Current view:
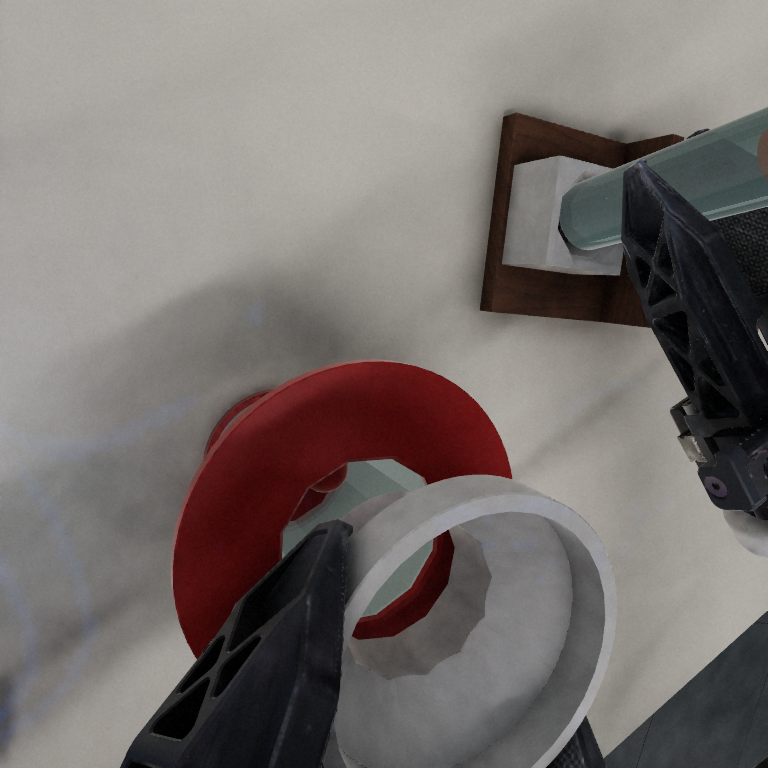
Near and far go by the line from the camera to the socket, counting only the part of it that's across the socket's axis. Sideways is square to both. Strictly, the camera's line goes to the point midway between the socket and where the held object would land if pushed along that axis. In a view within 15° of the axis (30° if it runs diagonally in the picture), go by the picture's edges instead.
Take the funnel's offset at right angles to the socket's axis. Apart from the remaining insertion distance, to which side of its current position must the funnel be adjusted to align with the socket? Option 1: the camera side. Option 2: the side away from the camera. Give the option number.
1

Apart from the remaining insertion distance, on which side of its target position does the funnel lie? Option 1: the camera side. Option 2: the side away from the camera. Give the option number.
2

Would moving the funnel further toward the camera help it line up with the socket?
Yes
